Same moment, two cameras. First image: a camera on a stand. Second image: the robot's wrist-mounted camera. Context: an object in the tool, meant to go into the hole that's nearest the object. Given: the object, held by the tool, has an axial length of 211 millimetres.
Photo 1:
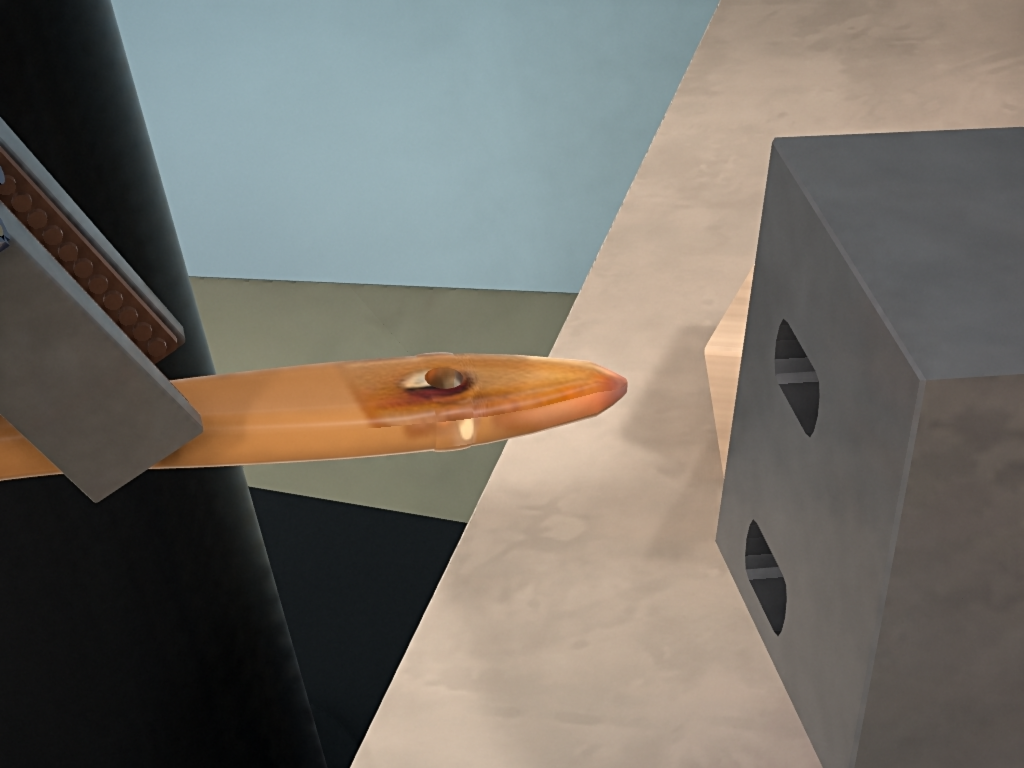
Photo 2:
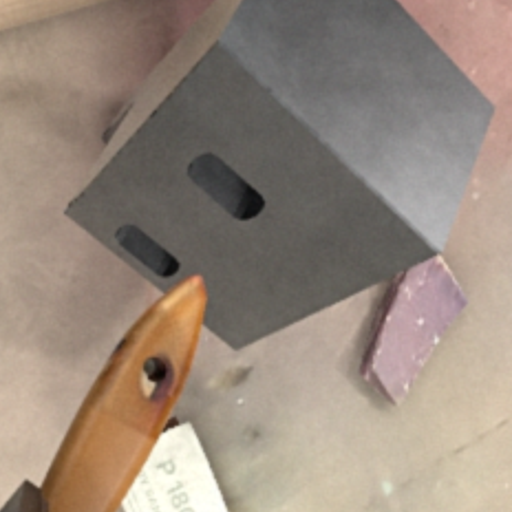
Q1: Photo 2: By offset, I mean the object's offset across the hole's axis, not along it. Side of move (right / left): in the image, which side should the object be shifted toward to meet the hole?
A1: Left
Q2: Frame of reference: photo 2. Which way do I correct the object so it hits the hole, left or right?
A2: left
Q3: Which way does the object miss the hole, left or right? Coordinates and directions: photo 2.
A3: right
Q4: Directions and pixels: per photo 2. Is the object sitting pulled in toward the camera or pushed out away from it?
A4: Pulled in toward the camera, 2 mm.
